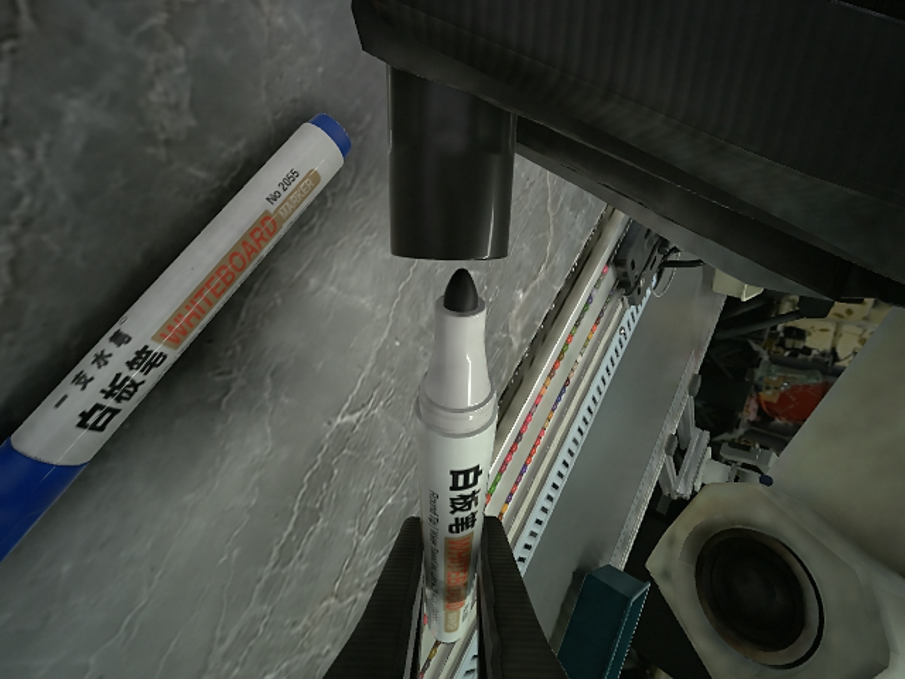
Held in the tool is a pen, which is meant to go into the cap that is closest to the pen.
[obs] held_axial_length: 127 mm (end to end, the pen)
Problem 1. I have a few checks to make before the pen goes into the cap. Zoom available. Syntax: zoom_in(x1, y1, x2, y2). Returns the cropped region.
zoom_in(330, 210, 630, 510)
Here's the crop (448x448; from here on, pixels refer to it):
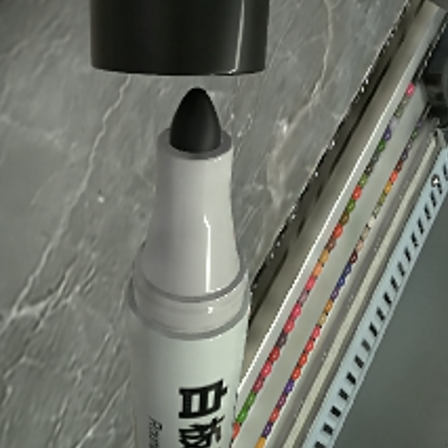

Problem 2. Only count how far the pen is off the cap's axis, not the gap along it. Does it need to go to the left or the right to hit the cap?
left

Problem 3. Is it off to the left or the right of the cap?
right

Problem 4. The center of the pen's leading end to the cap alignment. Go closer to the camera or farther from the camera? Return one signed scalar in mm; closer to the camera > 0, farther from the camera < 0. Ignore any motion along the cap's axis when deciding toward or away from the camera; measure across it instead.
0.1

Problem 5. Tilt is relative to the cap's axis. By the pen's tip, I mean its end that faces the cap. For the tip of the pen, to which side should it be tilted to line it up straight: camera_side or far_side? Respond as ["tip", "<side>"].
["tip", "far_side"]

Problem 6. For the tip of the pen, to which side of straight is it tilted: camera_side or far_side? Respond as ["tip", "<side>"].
["tip", "camera_side"]

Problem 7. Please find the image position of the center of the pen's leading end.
(197, 88)

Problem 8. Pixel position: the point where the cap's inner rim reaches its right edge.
(253, 69)

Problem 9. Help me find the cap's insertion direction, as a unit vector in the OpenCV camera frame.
[0.02, -0.95, -0.32]

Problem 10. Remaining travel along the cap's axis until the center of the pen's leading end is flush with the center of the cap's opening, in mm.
1.6 mm

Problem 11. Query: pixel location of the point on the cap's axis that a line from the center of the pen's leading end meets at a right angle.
(177, 87)

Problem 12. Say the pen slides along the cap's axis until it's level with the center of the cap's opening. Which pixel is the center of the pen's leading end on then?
(197, 67)
